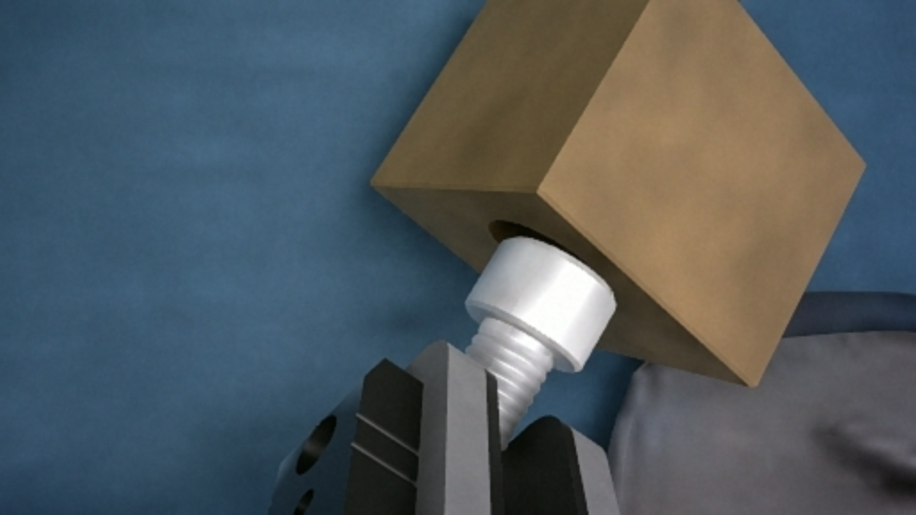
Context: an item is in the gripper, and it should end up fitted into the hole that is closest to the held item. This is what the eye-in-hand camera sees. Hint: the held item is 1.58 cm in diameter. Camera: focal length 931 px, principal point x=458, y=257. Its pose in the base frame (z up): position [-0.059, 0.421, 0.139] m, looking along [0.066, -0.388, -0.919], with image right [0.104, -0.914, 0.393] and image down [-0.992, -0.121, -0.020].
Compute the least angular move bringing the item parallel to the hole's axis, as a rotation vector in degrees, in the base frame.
[0, 0, 0]
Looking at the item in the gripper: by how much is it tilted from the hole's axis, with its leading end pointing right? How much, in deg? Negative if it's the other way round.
1
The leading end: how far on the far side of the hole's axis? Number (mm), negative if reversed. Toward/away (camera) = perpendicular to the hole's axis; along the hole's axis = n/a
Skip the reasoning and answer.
-8.9
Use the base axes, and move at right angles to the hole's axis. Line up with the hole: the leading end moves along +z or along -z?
-z
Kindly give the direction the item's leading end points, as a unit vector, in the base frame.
[0.89, -0.46, 0.01]
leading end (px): x=561, y=269
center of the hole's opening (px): x=543, y=256
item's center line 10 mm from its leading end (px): x=520, y=339
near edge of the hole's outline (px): x=552, y=239
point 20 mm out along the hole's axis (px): x=467, y=388
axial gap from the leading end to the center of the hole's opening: 2.9 mm
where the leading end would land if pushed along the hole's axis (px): x=572, y=249
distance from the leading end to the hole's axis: 9.3 mm
